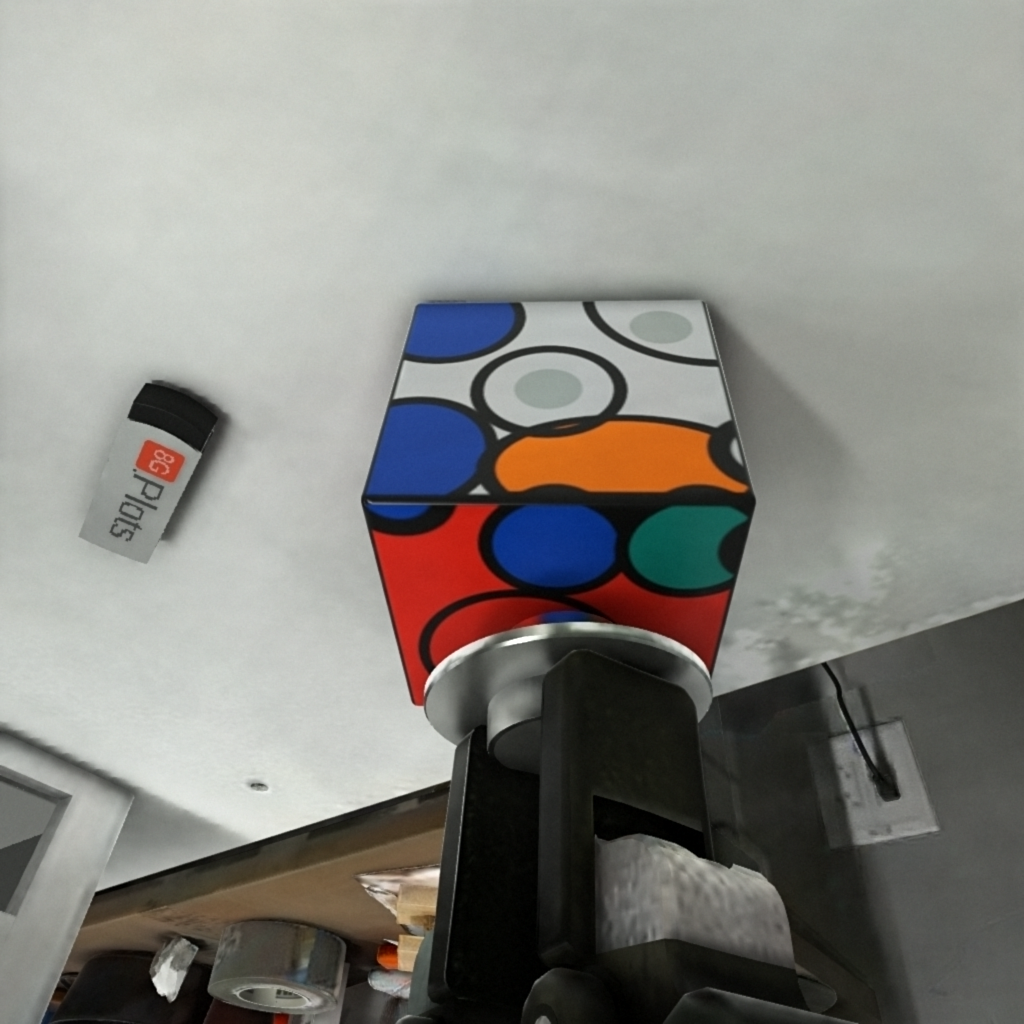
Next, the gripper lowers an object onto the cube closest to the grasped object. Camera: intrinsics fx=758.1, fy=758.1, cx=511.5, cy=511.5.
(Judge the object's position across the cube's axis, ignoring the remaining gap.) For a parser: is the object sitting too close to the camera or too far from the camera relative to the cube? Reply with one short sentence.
It is too far from the camera.
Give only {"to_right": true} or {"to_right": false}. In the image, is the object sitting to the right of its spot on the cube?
{"to_right": true}
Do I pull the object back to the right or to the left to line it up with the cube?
left
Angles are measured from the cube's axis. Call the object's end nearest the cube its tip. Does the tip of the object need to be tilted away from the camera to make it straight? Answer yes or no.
yes
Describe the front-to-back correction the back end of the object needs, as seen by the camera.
Leaning toward the camera
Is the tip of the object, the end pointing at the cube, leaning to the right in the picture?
No
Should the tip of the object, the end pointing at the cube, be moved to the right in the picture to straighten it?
Yes
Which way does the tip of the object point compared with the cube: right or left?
Left
